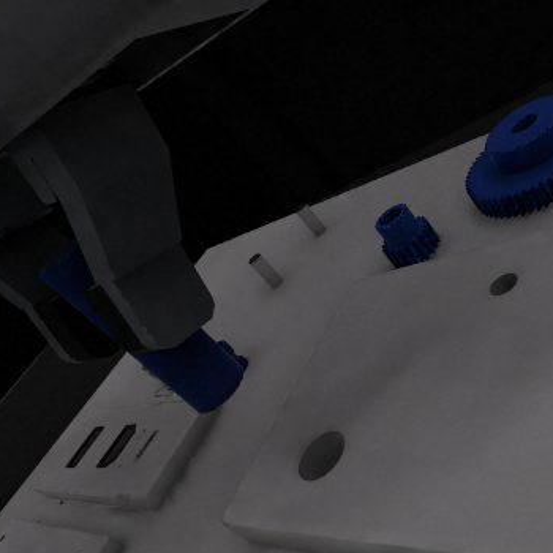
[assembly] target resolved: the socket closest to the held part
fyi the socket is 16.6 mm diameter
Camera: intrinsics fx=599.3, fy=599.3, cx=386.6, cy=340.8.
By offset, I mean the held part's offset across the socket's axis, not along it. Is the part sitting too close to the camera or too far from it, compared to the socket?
Too far

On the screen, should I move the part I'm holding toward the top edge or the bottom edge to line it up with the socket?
top

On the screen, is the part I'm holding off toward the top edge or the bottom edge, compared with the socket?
bottom
